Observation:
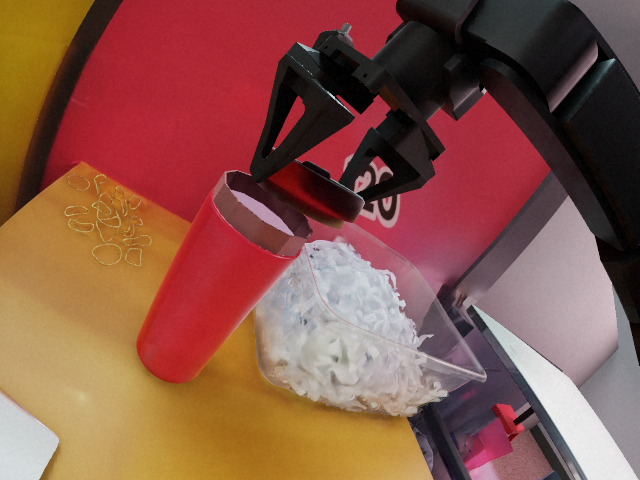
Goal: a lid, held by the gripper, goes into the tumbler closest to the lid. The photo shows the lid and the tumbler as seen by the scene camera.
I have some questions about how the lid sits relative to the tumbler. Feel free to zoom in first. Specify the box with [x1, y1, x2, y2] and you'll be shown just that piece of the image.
[200, 150, 400, 350]
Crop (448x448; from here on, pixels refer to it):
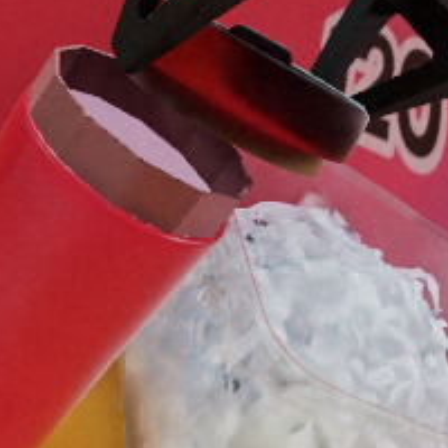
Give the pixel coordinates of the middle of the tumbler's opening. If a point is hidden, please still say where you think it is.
(155, 117)
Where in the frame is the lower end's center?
(220, 120)
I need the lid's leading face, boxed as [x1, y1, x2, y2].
[124, 68, 314, 176]
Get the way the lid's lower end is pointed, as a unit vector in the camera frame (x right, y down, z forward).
[-0.49, 0.85, 0.19]
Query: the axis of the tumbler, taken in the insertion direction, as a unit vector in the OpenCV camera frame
[-0.61, 0.73, 0.30]
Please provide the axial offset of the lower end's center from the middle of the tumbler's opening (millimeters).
10
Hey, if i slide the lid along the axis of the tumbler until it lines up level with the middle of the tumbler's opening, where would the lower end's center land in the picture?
(203, 142)
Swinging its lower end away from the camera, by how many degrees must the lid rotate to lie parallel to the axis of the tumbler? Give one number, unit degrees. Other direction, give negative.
8
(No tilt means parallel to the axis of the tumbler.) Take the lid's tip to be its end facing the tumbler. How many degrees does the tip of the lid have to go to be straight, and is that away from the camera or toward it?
8°, away from the camera
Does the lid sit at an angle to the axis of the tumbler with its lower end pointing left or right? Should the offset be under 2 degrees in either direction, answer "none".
Right
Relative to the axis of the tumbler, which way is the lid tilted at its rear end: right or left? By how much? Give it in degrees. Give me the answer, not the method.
8 degrees left
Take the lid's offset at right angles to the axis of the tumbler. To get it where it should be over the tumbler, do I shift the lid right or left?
left
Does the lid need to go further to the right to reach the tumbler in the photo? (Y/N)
N
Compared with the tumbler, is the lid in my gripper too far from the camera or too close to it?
It's too far from the camera.
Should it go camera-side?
Yes.
